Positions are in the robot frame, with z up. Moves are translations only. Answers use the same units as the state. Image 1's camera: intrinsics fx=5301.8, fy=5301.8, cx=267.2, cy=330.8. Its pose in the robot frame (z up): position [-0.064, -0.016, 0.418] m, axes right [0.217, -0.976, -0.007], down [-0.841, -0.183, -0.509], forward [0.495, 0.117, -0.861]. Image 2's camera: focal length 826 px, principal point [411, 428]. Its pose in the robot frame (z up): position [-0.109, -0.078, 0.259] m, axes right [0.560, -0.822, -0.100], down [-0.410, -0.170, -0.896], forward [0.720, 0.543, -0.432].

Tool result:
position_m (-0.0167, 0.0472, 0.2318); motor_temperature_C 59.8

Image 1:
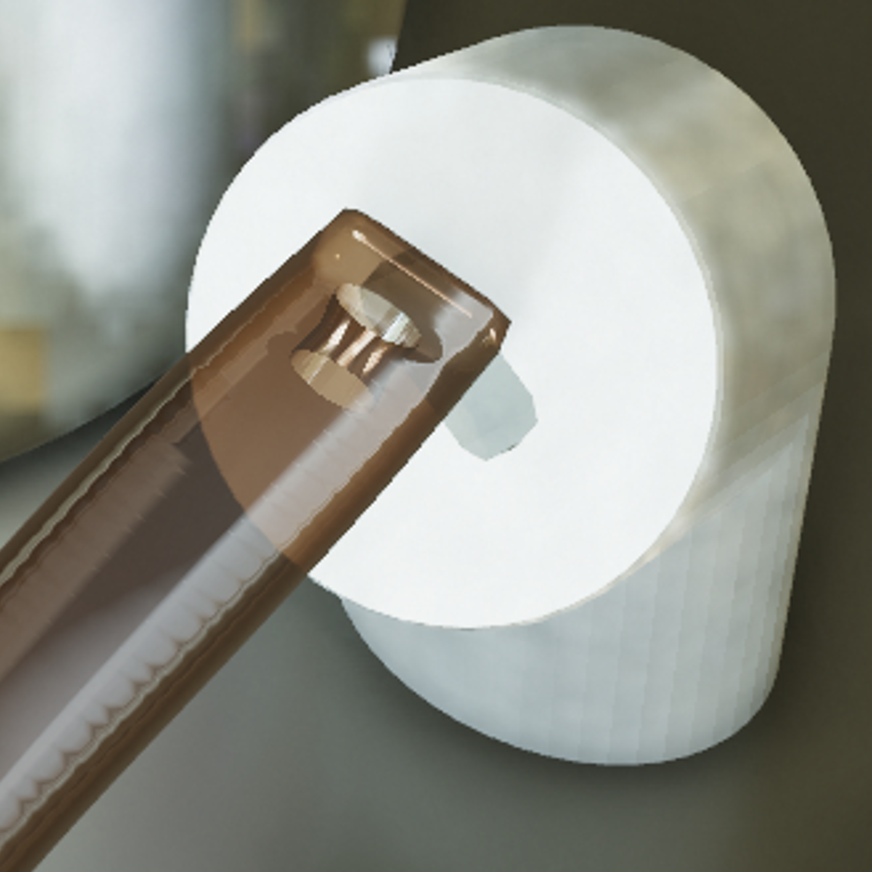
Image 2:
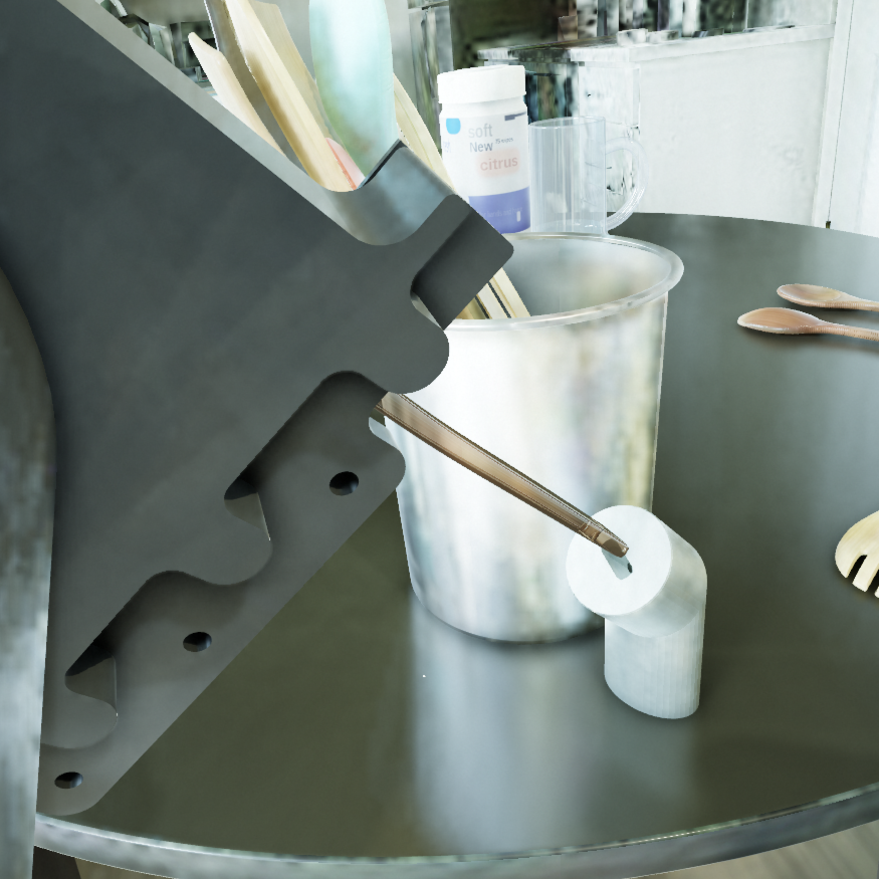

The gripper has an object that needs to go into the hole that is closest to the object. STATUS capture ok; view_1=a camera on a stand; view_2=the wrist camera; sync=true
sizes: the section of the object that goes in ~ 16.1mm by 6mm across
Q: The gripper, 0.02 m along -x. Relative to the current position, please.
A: (-0.0200, 0.0000, 0.0000)
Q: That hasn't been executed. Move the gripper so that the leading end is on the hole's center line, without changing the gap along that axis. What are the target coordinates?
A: (-0.0210, 0.0447, 0.2285)
